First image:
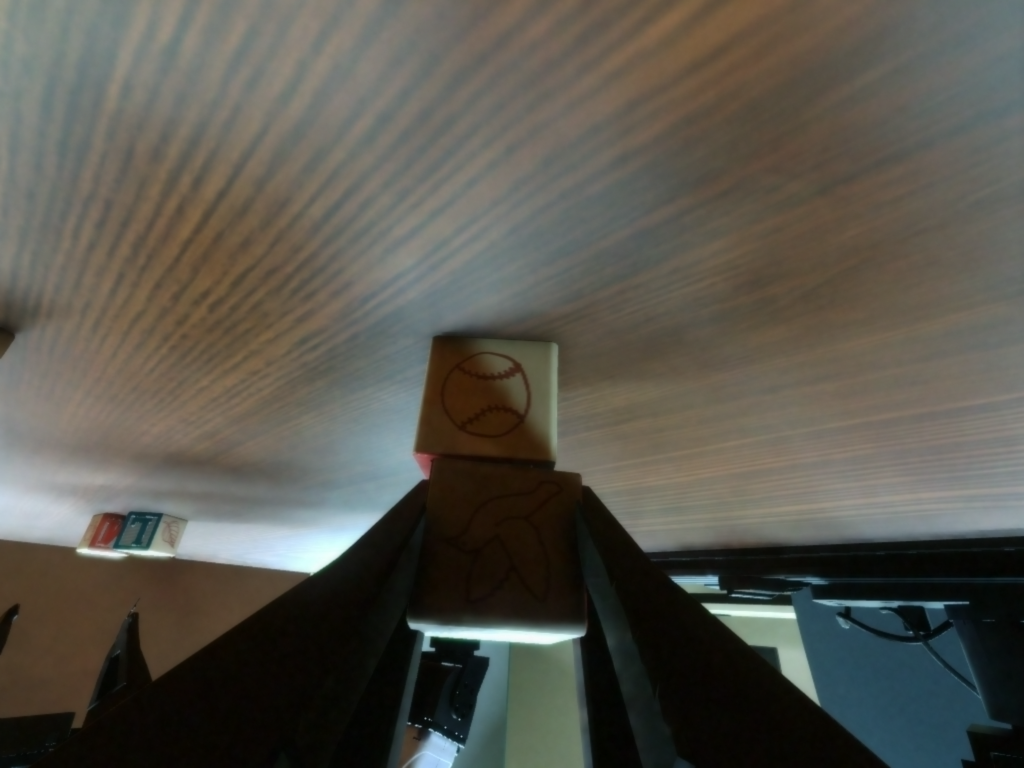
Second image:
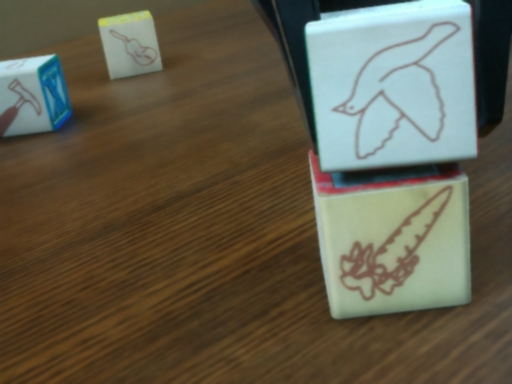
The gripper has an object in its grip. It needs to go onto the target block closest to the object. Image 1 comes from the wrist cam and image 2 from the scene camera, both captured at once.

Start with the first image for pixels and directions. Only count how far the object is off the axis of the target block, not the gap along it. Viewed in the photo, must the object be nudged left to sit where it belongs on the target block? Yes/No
Yes

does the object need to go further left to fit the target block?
yes

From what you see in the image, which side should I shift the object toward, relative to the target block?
The left

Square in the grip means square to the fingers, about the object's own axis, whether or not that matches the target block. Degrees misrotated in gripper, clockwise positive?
+7°

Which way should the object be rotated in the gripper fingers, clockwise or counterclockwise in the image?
Counterclockwise

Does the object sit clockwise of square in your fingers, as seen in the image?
Yes

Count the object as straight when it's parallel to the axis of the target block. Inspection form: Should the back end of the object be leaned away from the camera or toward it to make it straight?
The back end should be leaned 6° away from the camera.

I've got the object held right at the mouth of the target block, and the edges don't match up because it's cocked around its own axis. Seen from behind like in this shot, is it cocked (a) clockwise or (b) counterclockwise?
a

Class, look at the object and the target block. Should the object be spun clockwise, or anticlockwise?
anticlockwise
